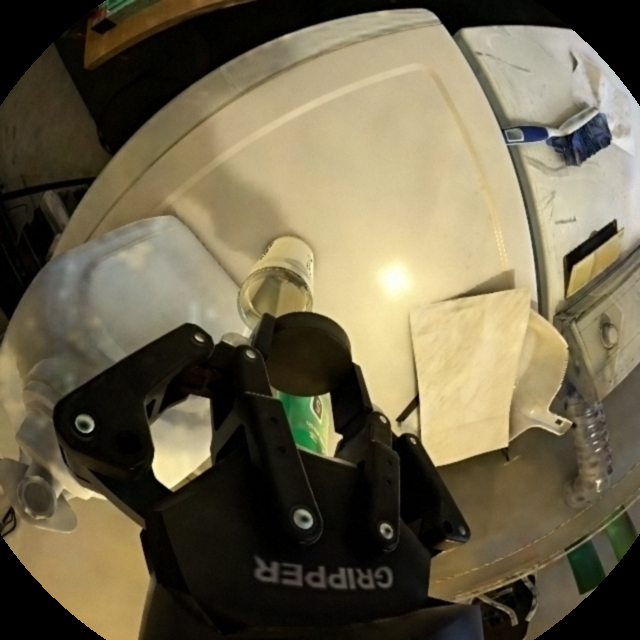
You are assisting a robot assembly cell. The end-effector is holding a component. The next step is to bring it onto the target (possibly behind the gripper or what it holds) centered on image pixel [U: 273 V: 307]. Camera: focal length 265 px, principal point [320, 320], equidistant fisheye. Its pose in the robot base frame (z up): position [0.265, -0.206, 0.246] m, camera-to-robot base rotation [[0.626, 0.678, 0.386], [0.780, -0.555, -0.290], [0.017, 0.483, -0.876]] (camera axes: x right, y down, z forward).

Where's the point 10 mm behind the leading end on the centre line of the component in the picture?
[303, 362]
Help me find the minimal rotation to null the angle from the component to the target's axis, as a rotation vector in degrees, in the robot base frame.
[-4, -3, 0]
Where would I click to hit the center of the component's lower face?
[304, 350]
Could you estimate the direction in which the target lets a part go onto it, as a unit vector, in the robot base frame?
[0.00, 0.00, -1.00]
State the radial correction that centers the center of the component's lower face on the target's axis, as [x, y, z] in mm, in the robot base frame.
[-24.9, -3.7, 0.0]
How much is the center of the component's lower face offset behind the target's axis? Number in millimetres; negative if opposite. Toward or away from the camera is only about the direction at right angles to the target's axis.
13
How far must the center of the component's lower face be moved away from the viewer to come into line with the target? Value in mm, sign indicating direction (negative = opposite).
-13
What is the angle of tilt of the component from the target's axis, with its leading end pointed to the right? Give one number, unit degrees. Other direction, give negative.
1
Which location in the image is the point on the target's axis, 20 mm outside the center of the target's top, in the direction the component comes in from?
[268, 324]
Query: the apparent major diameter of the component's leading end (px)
92 px
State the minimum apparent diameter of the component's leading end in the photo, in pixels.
71 px
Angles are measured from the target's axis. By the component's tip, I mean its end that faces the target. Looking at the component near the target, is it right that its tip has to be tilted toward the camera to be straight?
No
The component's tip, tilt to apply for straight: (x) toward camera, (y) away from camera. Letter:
y
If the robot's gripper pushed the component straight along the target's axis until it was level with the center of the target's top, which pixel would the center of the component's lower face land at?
[305, 332]
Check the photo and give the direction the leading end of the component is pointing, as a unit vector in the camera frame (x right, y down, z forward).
[0.01, -0.55, 0.83]
